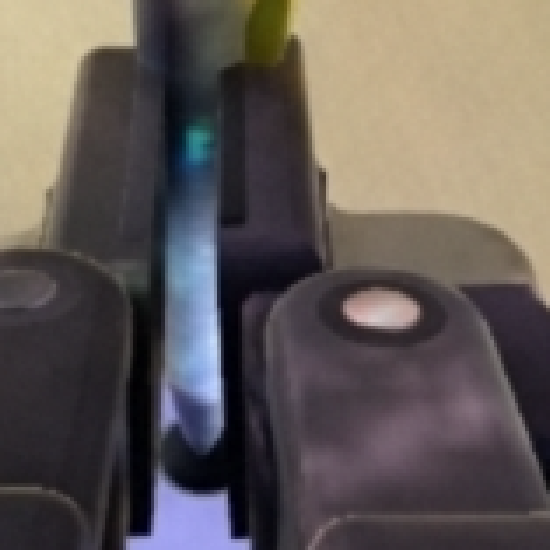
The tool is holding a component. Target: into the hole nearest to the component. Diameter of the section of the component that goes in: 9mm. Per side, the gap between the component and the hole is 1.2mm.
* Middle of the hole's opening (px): [204, 454]
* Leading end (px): [202, 453]
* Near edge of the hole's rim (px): [203, 494]
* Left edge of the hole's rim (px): [159, 453]
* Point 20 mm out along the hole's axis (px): [205, 372]
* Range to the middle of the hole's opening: 20.0 cm
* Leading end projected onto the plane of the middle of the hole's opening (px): [202, 457]
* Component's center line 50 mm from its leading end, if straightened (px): [206, 215]
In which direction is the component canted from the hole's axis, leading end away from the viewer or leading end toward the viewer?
Away
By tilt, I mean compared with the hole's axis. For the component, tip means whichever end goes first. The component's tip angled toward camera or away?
away
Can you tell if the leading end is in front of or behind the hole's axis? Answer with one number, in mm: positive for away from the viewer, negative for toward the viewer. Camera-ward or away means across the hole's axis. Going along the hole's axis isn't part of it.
-0.5
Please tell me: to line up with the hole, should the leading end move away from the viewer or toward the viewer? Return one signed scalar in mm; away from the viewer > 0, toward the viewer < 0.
0.5
